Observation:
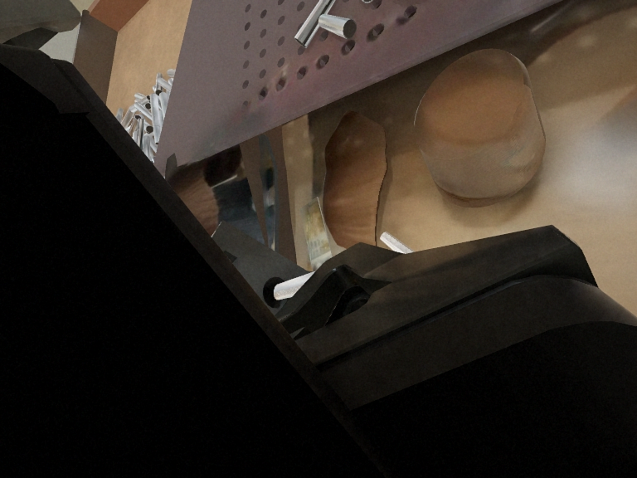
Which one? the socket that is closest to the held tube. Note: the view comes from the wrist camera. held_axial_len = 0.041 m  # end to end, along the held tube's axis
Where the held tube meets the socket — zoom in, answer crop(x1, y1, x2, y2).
crop(220, 240, 320, 340)
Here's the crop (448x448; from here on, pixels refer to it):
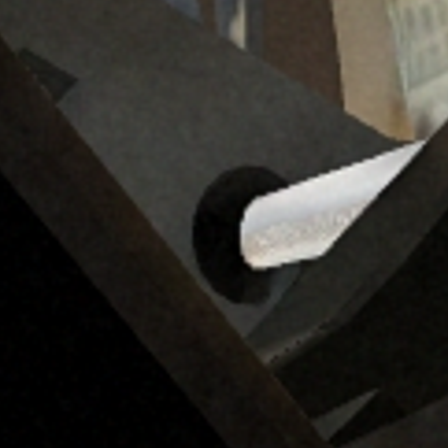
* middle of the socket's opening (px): [250, 233]
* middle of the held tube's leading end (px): [261, 232]
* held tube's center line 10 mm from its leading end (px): [341, 209]
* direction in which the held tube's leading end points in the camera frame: [-0.72, 0.28, 0.64]
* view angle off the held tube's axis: 41.3°
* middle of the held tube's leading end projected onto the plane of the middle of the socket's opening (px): [254, 237]

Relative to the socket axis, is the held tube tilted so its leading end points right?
no

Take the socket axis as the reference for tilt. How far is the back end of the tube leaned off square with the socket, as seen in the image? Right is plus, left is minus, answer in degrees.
14.9°

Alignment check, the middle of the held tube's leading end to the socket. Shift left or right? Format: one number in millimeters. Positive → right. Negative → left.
-0.3
